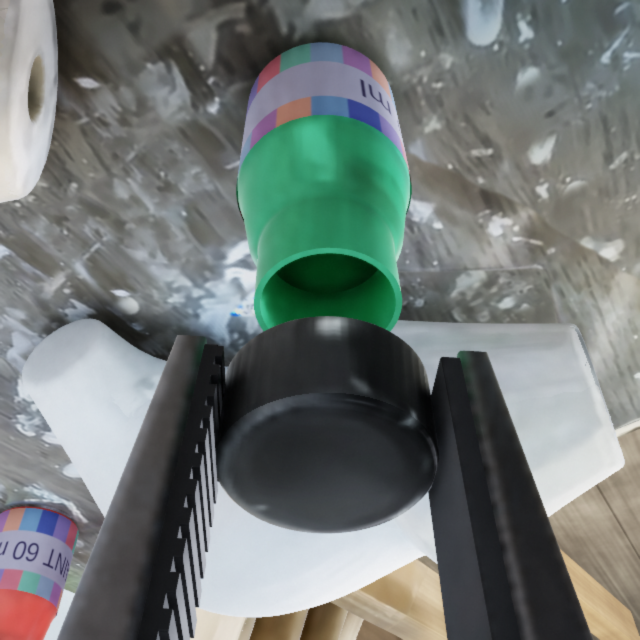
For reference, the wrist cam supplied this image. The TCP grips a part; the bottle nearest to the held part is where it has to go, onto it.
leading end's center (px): (326, 392)
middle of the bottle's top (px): (328, 307)
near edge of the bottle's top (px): (326, 247)
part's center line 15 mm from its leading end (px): (326, 462)
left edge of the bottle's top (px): (253, 309)
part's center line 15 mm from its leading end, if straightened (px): (328, 465)
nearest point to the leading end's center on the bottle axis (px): (330, 375)
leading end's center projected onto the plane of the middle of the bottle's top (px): (324, 324)
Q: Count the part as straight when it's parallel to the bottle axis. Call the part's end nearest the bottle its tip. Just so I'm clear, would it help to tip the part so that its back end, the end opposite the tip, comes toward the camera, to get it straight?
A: No
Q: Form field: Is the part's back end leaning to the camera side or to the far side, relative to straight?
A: The back end leans 3° to the camera side.
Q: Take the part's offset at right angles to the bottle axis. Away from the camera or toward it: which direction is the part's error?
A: Away from the camera.
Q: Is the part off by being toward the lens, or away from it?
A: Away from the lens, 4.6 mm.
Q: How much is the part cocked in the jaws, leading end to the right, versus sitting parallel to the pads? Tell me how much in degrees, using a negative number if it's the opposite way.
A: -1
